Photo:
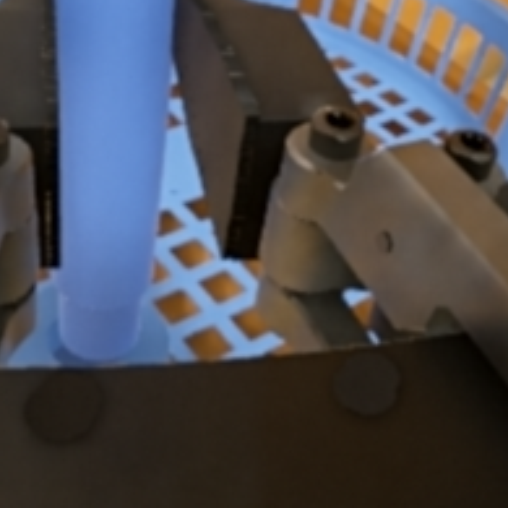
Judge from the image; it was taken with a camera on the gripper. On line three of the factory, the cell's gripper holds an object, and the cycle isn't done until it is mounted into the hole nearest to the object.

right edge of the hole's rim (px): (126, 340)

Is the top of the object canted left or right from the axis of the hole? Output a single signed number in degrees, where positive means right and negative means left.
-1
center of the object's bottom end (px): (99, 332)
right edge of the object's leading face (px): (138, 333)
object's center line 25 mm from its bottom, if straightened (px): (104, 255)
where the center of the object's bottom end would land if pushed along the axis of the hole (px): (98, 345)
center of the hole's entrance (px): (86, 338)
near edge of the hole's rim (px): (84, 370)

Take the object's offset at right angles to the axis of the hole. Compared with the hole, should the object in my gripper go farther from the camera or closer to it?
It should go farther from the camera.

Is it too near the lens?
Yes
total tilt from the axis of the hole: 1 deg
